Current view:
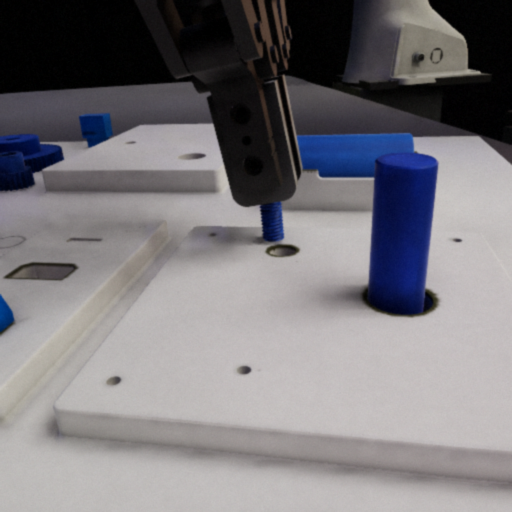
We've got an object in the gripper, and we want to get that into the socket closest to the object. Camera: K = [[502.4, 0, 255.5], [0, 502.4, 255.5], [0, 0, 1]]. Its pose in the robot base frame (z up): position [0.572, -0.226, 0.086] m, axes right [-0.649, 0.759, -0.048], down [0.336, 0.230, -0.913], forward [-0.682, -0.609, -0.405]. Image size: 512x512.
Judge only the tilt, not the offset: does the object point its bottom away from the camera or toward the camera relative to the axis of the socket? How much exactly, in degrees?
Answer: 0°
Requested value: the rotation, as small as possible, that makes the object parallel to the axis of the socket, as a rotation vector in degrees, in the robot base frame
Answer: [-3, -3, 0]
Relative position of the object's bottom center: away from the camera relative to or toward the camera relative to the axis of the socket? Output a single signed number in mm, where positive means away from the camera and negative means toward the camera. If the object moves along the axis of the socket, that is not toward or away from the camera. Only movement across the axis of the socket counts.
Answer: 9.8
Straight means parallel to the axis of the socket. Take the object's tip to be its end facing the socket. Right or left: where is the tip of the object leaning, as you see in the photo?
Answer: right
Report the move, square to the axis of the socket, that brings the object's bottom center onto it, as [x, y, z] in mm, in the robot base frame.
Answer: [5.7, 8.6, 0.0]
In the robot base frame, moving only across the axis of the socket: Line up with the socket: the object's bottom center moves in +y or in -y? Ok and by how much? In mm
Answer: +y, 8.6 mm
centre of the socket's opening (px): x=282, y=250
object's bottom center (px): x=273, y=238
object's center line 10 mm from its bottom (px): x=270, y=213
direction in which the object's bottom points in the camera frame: [0.11, 0.91, 0.41]
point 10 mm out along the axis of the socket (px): x=281, y=223
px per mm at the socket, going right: 2.8
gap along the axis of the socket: 0.8 mm
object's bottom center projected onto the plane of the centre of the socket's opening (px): x=273, y=240
